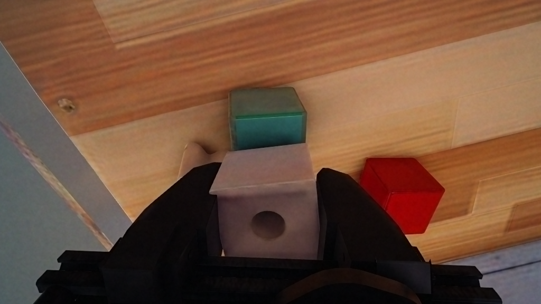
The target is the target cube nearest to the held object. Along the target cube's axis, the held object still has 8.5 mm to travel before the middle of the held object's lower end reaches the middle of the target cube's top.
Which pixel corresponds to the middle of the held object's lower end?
(271, 181)
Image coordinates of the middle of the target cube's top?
(269, 149)
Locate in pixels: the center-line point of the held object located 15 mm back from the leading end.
(270, 202)
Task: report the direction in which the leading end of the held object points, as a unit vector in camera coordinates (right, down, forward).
[0.04, -0.40, 0.92]
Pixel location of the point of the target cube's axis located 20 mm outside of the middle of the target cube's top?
(276, 180)
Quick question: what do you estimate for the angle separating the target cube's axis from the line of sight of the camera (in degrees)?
33
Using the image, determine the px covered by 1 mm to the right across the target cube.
2.6
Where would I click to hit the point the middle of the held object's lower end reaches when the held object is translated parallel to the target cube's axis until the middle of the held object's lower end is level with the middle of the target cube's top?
(269, 168)
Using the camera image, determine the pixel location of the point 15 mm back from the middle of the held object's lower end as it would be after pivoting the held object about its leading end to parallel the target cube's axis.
(276, 208)
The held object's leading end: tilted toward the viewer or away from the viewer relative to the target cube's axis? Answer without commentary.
away
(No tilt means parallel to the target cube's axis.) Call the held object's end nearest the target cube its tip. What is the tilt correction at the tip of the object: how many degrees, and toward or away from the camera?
11° toward the camera
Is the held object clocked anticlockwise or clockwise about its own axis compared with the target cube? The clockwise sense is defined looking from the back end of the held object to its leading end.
anticlockwise
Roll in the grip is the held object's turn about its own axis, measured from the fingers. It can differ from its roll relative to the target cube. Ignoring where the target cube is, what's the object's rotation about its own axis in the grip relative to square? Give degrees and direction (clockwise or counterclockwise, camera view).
9° counterclockwise
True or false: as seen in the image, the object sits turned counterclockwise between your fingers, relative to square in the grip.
True
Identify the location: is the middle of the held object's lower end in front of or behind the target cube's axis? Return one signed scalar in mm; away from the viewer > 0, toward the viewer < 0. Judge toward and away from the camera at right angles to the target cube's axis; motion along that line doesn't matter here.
9.1
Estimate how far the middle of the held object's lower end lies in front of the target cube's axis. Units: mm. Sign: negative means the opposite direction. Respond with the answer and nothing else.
-9.1
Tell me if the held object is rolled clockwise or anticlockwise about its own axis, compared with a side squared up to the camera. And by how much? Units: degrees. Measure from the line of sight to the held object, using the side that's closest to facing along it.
11° anticlockwise
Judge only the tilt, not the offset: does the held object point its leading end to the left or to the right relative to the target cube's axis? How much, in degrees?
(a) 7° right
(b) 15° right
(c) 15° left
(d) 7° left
a
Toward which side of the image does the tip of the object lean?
Right
